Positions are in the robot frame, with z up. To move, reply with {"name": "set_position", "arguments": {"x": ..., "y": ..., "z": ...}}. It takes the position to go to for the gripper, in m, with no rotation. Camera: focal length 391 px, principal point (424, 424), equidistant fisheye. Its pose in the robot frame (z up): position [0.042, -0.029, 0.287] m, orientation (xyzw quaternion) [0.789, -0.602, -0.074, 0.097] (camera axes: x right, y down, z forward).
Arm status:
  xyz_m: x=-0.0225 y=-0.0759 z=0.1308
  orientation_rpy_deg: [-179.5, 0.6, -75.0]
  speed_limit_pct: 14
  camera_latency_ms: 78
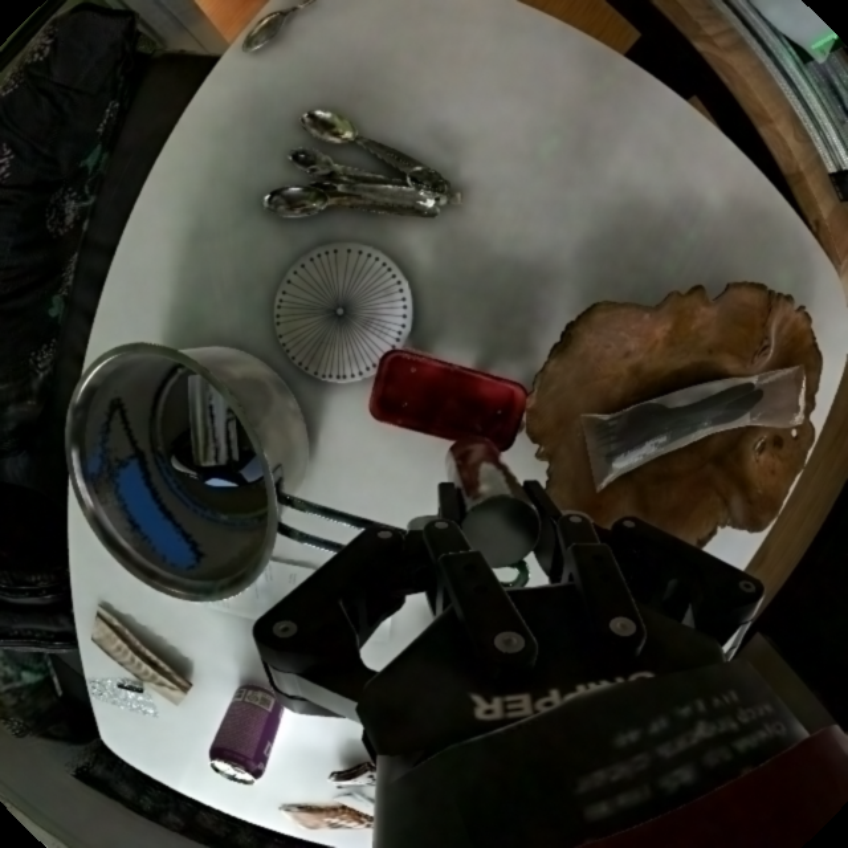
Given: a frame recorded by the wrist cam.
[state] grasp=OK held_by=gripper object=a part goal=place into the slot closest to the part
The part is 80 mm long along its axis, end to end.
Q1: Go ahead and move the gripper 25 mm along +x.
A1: {"name": "set_position", "arguments": {"x": 0.0025, "y": -0.0759, "z": 0.1308}}
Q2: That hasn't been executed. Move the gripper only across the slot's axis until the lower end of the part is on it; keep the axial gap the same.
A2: {"name": "set_position", "arguments": {"x": 0.0007, "y": -0.0576, "z": 0.1308}}
